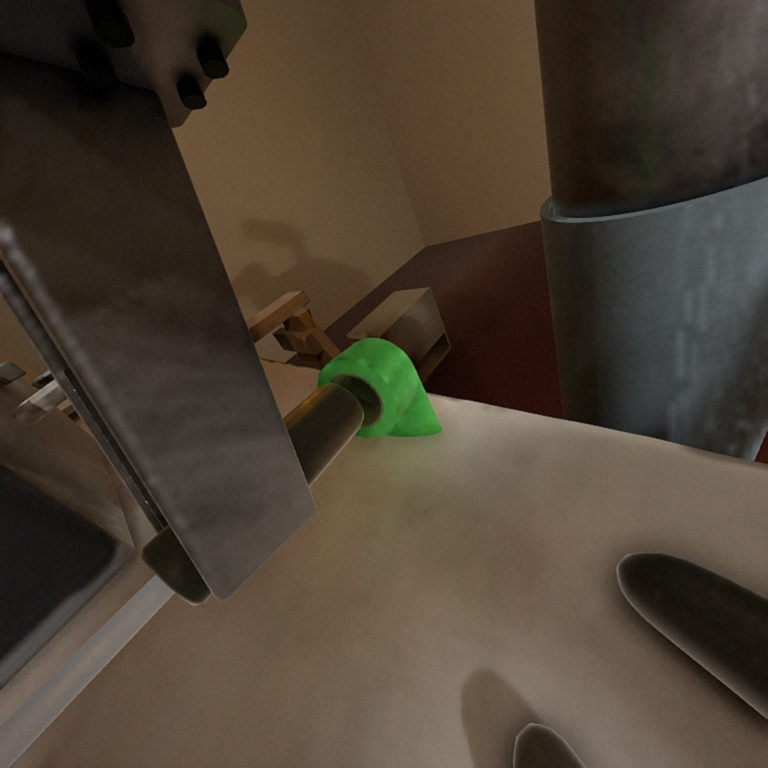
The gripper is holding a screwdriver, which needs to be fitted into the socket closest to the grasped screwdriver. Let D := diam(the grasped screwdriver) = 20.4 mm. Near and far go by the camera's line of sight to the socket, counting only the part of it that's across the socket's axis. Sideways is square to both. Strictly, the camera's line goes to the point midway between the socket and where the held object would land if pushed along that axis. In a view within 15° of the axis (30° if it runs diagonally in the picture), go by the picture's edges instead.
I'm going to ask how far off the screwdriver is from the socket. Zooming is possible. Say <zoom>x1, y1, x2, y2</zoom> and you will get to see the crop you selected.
<zoom>290, 320, 420, 450</zoom>
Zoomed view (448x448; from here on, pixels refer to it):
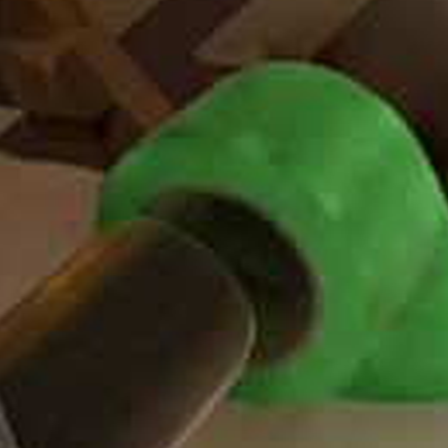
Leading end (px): [190, 280]
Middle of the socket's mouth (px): [224, 279]
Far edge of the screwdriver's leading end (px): [160, 311]
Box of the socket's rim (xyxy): [140, 192, 313, 361]
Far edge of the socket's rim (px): [177, 326]
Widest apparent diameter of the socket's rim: 199 px
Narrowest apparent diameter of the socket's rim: 140 px
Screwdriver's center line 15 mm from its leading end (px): [95, 375]
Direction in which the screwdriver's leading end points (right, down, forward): [0.51, -0.57, 0.65]
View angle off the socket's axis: 45°
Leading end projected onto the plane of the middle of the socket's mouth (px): [205, 264]

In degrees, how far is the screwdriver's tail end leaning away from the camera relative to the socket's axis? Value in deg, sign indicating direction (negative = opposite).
10
